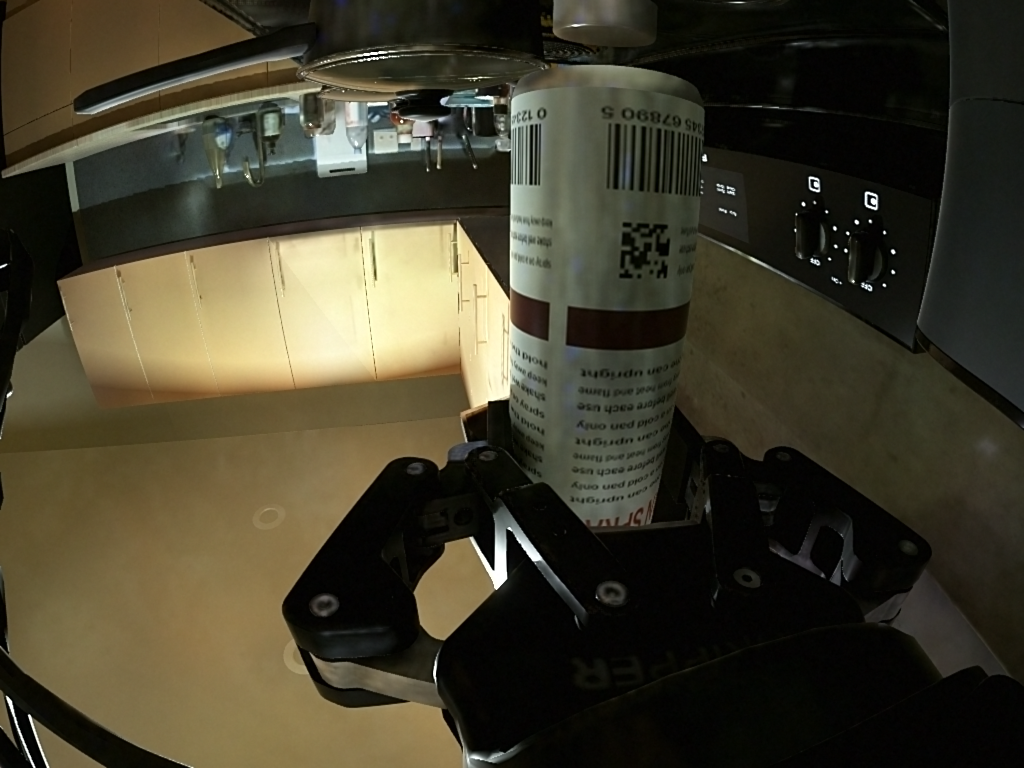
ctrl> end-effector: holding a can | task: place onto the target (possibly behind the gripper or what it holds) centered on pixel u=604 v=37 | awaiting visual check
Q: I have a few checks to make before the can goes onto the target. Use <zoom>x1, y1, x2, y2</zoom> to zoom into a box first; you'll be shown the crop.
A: <zoom>400, 0, 890, 490</zoom>
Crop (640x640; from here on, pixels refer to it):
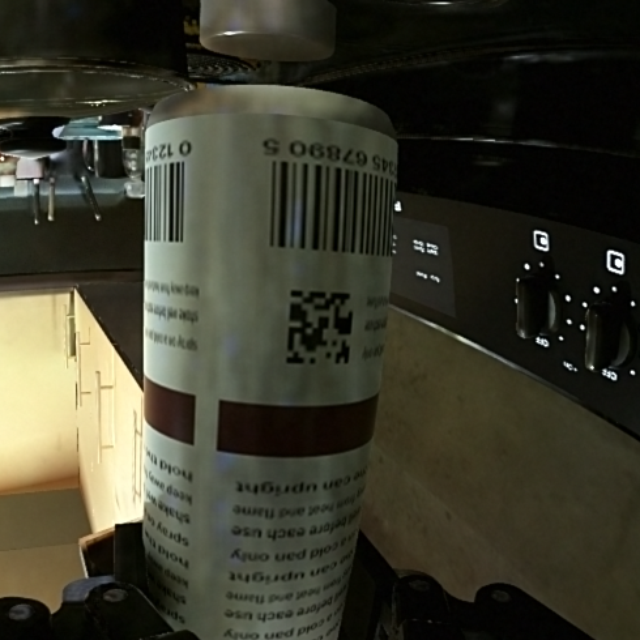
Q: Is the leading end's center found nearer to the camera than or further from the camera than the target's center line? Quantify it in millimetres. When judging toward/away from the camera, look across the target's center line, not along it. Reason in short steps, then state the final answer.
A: Leading end at (272, 111), target at (267, 49)
Gap along the axis ≈ 11.6 mm
Pushed straight on, it lands at (274, 60)
Its miss has a component of 10.9 px further from the camera
Scale that way ≈ 0.95 px/mm
Offset = 10.9 / 0.95 = 11.5 mm
=> 11.5 mm further
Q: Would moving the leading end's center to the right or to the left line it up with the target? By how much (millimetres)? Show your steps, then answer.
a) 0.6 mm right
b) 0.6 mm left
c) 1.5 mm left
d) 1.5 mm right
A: Leading end at (272, 111), target at (267, 49)
Gap along the axis ≈ 11.6 mm
Pushed straight on, it lands at (274, 60)
Its miss has a component of 7.3 px to the right
Scale that way ≈ 4.98 px/mm
Offset = 7.3 / 4.98 = 1.5 mm
=> c
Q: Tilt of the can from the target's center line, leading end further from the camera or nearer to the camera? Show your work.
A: If it were straight, the can would be seen about 83° from end-on
It's seen about 78° from end-on
Its back end leans 83 - 78 = 5° nearer to the camera, so its leading end points further from the camera
=> Further
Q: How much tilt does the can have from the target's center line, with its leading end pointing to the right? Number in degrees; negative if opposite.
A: -2
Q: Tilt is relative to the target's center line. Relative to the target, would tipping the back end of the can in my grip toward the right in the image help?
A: No
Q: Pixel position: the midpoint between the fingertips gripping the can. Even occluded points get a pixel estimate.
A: (233, 546)
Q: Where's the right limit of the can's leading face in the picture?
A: (389, 121)
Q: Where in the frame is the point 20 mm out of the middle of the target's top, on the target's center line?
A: (263, 144)
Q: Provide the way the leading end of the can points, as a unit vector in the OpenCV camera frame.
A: [0.01, -0.91, -0.42]
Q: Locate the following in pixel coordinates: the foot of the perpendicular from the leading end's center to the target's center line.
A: (265, 103)
